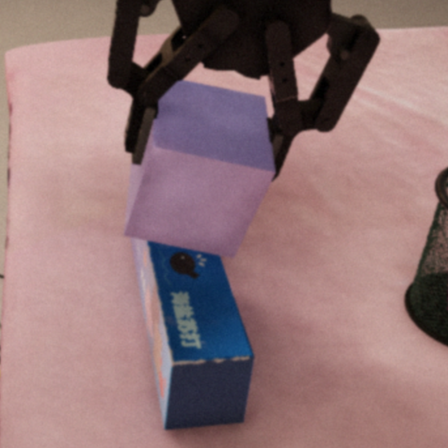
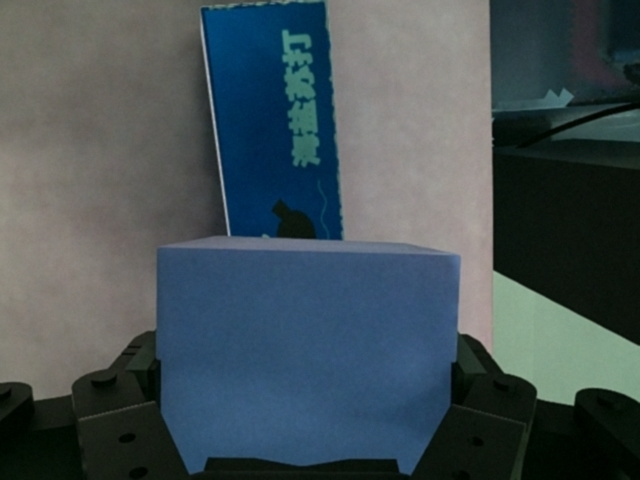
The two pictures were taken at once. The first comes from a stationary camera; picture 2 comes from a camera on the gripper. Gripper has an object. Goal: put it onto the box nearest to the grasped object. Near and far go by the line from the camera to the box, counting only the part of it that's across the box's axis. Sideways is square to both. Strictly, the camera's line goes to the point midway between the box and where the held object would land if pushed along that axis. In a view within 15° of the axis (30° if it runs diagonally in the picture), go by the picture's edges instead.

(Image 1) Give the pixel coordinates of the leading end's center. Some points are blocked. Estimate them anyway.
(180, 208)
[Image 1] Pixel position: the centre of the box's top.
(182, 245)
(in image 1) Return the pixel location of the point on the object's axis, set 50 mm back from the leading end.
(203, 148)
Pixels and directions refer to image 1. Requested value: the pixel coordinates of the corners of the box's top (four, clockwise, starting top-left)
(130, 166), (189, 164), (255, 356), (171, 361)
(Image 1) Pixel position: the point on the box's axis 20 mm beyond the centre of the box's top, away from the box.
(184, 219)
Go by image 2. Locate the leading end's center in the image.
(308, 335)
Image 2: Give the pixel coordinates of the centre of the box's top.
(294, 286)
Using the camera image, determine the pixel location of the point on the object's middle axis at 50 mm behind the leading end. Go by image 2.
(305, 376)
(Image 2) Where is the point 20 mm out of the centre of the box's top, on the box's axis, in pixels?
(303, 303)
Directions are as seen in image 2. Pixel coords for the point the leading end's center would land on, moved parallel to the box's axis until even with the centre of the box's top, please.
(298, 315)
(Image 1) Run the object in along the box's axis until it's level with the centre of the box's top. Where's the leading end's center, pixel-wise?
(178, 234)
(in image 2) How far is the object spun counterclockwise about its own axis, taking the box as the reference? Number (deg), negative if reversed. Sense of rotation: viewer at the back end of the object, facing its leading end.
-8
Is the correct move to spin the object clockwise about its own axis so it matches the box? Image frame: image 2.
no
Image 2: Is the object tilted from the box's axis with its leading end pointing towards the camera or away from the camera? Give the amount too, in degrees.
away, 15°
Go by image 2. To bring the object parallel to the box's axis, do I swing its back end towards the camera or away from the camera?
away
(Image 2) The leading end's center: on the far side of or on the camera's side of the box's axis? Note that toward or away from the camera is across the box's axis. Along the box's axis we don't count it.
far side
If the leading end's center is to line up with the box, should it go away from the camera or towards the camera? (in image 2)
towards
